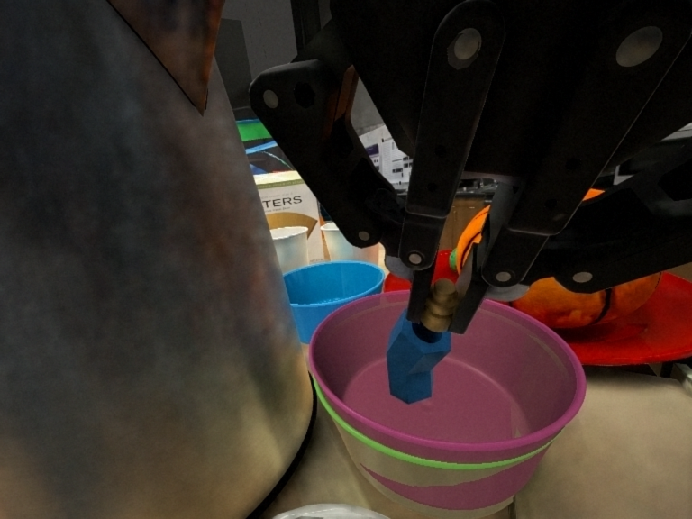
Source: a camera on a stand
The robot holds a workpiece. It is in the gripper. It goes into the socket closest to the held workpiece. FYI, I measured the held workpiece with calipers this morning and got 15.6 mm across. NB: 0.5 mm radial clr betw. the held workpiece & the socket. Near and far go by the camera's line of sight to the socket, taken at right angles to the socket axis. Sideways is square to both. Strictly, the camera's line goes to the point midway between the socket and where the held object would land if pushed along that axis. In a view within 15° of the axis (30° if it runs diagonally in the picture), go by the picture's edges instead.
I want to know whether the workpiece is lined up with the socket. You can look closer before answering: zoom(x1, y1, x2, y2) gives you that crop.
zoom(380, 270, 480, 370)
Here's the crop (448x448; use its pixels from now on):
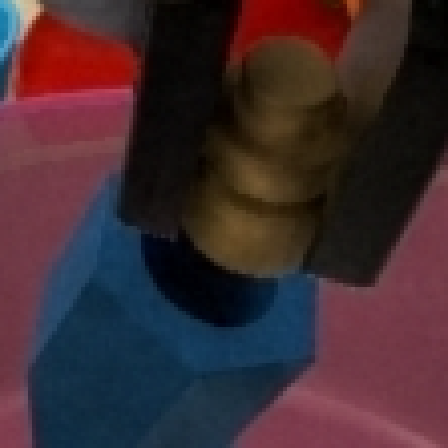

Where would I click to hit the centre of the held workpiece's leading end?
(250, 211)

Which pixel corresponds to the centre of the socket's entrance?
(209, 259)

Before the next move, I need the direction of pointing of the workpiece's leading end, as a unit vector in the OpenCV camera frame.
[0.09, 0.69, 0.72]

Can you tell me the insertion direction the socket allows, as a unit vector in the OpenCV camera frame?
[-0.18, 0.69, 0.71]

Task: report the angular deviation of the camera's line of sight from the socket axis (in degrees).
40°

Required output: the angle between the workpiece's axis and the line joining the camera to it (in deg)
33°

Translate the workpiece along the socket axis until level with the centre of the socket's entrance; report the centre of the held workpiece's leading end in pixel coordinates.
(198, 278)

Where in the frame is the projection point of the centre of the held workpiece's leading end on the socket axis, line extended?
(261, 192)

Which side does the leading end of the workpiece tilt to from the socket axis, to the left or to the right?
Right

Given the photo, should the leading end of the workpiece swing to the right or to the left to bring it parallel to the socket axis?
Left

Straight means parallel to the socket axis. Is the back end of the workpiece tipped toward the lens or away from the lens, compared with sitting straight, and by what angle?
Toward the lens, 11°

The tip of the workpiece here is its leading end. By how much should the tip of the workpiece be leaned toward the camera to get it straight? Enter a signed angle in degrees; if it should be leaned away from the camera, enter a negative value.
11°

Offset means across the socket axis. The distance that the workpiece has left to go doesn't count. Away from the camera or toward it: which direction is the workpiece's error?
Toward the camera.

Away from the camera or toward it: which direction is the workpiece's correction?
Away from the camera.
